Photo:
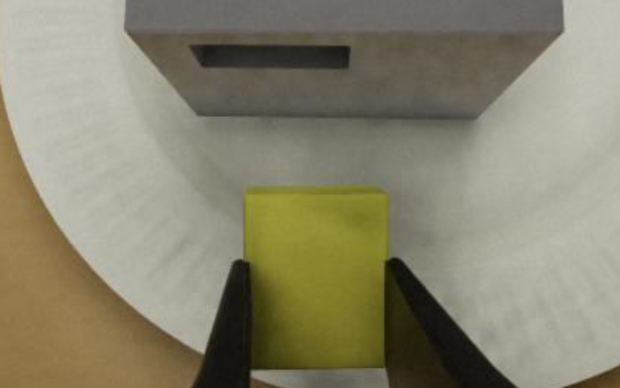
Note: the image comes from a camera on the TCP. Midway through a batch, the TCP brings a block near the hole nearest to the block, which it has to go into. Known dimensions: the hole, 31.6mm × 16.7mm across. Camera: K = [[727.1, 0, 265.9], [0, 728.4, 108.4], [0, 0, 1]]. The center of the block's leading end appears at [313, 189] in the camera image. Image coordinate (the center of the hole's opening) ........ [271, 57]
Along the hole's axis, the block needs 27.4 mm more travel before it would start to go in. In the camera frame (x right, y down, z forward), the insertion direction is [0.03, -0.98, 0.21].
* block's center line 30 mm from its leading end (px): [313, 348]
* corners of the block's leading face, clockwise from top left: [242, 185], [377, 184], [390, 193], [243, 194]
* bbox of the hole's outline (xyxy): [187, 44, 350, 68]
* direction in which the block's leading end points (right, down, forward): [0.00, -1.00, -0.03]
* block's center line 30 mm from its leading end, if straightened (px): [310, 358]
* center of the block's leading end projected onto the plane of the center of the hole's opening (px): [316, 48]

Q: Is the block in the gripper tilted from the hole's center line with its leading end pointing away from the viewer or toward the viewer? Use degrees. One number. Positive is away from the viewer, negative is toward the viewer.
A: -14

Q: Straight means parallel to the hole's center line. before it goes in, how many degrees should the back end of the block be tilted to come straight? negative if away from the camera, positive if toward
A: +14°

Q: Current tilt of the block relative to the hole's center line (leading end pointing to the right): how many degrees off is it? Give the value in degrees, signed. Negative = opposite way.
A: -1

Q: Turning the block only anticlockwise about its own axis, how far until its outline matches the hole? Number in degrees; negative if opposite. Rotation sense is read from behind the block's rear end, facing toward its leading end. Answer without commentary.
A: 7

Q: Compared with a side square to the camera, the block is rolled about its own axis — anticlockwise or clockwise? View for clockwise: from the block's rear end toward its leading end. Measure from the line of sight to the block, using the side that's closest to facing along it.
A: clockwise

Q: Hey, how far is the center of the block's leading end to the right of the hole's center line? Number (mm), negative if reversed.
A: 8.8

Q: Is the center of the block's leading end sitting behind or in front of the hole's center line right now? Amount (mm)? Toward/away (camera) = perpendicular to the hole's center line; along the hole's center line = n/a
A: in front, 6.8 mm

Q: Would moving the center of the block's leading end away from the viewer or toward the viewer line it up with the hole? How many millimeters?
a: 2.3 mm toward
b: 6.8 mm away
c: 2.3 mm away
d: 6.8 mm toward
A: b
